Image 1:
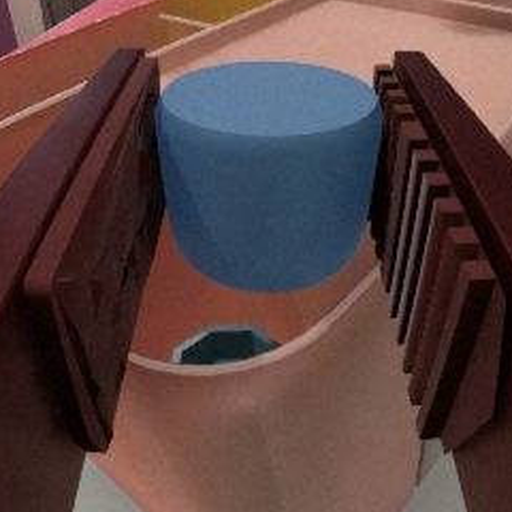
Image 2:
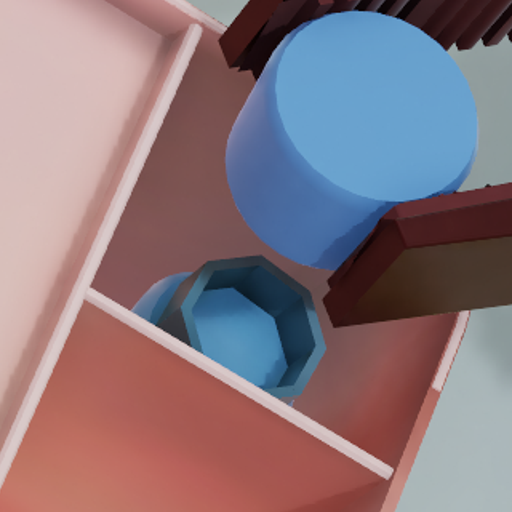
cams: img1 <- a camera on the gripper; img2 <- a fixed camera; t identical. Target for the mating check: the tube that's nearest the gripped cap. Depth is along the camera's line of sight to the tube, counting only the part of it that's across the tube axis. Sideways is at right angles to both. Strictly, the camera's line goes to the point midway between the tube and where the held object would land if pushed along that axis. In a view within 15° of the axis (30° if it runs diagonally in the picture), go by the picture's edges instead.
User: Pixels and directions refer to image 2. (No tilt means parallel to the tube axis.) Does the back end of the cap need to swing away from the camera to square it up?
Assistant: Yes
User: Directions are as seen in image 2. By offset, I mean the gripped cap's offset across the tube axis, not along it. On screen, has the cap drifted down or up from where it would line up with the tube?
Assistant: Up
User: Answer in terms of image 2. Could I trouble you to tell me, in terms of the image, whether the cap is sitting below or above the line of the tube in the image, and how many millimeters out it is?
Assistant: Above, 9.2 mm
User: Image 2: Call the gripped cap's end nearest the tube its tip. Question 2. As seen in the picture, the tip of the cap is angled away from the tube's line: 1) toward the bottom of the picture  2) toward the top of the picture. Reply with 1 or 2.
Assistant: 1
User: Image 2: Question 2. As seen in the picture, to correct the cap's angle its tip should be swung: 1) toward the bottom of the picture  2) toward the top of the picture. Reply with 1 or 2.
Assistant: 2
